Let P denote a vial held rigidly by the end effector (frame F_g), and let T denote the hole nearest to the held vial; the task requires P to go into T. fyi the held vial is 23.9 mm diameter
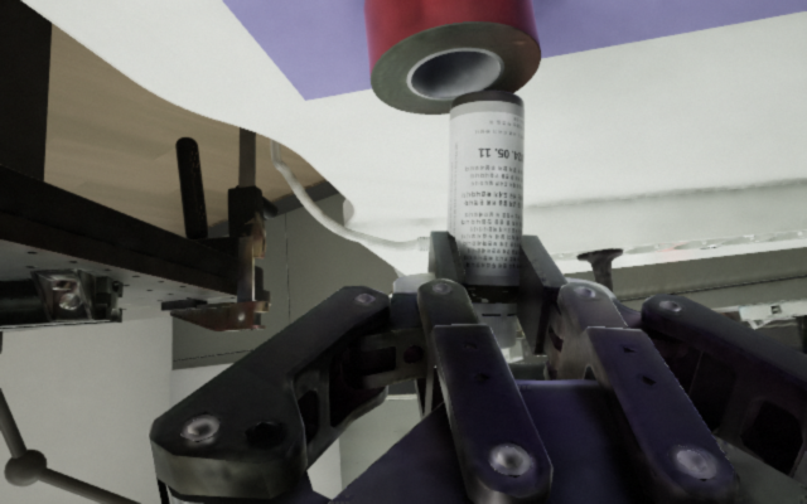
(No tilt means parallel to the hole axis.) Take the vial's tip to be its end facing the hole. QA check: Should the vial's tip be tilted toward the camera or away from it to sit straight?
The tip should be tilted 8° away from the camera.
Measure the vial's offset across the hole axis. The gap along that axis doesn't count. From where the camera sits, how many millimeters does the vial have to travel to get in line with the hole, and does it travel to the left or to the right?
8.8 mm, to the left
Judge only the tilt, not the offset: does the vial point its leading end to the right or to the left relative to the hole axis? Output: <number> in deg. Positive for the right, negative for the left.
8
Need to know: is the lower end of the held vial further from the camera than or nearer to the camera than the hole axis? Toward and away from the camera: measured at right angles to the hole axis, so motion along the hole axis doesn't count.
further
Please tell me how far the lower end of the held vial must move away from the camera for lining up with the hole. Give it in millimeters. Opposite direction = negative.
-11.4
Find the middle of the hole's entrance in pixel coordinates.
(455, 76)
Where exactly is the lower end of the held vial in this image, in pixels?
(487, 101)
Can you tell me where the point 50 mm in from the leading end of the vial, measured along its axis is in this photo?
(483, 256)
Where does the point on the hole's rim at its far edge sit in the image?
(458, 96)
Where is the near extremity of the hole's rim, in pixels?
(451, 52)
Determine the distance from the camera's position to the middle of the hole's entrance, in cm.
16.9 cm
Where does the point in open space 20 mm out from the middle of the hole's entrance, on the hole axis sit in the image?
(462, 137)
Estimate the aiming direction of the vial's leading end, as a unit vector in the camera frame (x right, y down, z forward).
[0.03, -1.00, 0.04]
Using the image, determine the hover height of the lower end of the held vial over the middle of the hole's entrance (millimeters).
4.2 mm
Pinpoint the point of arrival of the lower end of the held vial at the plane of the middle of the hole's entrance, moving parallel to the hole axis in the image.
(485, 89)
